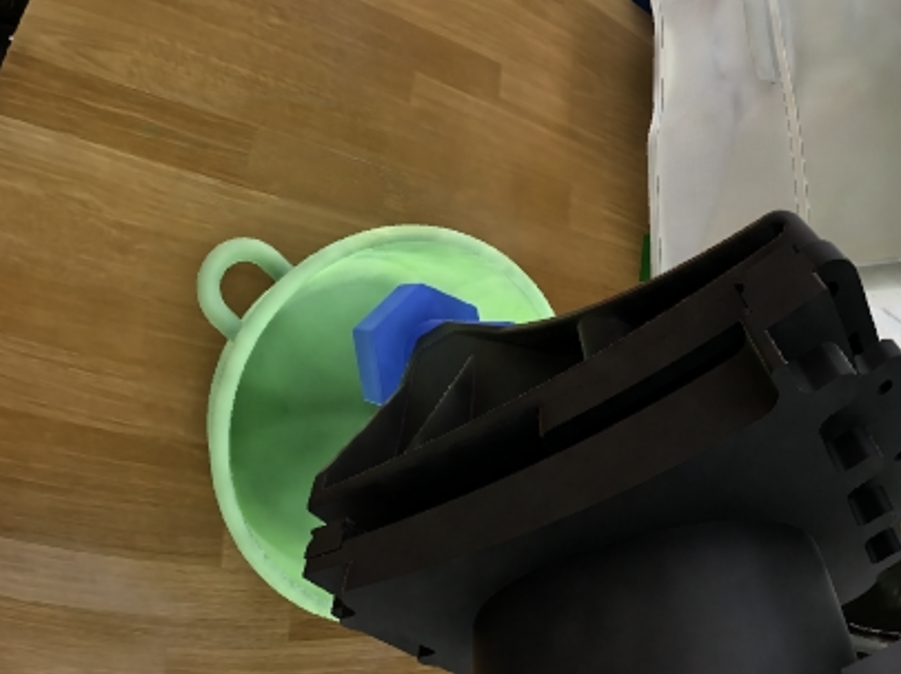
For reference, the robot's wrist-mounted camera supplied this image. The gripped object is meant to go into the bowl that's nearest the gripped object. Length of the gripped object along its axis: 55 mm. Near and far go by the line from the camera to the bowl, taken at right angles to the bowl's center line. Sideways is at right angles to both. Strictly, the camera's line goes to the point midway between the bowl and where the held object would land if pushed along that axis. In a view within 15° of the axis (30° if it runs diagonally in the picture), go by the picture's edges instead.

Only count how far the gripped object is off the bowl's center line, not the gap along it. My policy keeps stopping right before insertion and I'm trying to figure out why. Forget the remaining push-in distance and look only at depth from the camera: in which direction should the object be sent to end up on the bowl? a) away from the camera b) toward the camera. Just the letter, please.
a
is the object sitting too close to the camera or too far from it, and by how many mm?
too close to the camera, 15.4 mm
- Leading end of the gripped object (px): (411, 352)
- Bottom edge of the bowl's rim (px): (379, 617)
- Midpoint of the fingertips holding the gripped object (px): (458, 353)
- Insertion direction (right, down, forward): [-0.51, 0.15, 0.85]
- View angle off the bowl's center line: 34 degrees
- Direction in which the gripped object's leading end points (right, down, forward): [-0.52, 0.15, 0.84]
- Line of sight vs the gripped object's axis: 31 degrees
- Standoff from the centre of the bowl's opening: 0.7 mm
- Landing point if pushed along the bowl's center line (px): (410, 352)
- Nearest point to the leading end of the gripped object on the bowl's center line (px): (427, 437)
